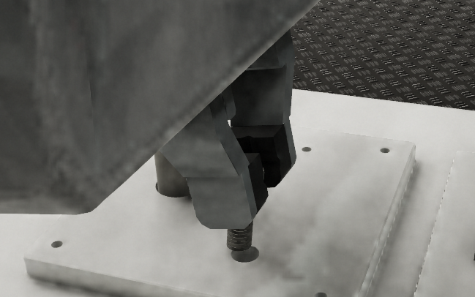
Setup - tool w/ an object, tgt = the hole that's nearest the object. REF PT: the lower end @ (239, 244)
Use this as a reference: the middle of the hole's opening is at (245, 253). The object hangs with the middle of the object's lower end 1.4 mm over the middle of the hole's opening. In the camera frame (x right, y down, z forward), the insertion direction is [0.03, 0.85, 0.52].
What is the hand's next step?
Tilt the object's tail end 6° left, pivoting on its lower end. Move the object 1.8 mm right and 3.0 mm towards the camera. Then slide it straight in.
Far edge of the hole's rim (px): (244, 245)
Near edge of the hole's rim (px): (245, 262)
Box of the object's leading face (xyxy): [226, 237, 251, 252]
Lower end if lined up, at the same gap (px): (245, 249)
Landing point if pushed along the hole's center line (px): (239, 248)
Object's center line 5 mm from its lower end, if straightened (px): (238, 232)
